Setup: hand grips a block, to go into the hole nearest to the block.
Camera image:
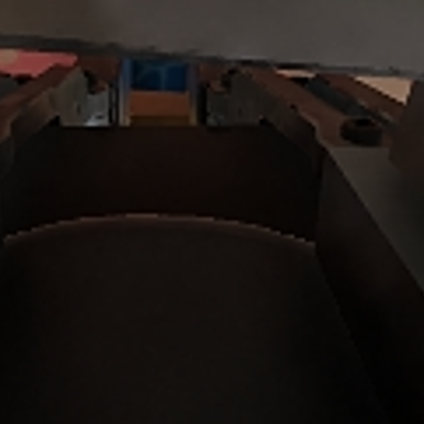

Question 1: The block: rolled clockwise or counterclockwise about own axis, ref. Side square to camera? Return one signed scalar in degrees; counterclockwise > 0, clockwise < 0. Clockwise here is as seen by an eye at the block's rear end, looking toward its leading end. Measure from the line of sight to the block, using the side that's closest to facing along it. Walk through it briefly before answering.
Across its leading end, its midline runs from (135, 84) to (193, 88)
Square to the camera, that would run from (133, 85) to (194, 86)
So it's rolled about 17° clockwise
=> -17
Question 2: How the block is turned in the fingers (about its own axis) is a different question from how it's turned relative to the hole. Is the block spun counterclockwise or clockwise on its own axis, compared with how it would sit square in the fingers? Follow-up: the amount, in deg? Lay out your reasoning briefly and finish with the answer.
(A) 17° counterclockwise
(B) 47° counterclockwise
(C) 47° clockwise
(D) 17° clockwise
Across its leading end, its midline runs from (135, 84) to (193, 88)
Square in the fingers, that would run from (133, 86) to (194, 86)
So it's rolled about 17° clockwise
=> D
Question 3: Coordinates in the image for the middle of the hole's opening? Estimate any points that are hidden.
(162, 122)
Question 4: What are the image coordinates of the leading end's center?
(163, 86)
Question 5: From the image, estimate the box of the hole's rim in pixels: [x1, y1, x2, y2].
[128, 115, 197, 131]
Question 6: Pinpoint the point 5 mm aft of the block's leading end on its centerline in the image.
(163, 71)
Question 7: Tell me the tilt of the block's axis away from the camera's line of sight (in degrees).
78°
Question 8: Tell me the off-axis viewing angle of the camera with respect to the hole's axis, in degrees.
76°
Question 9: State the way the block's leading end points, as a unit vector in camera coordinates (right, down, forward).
[0.01, 0.97, 0.24]
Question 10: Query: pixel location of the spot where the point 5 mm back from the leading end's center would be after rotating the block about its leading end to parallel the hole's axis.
(163, 71)
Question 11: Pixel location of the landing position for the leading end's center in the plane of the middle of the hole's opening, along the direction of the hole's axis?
(163, 125)
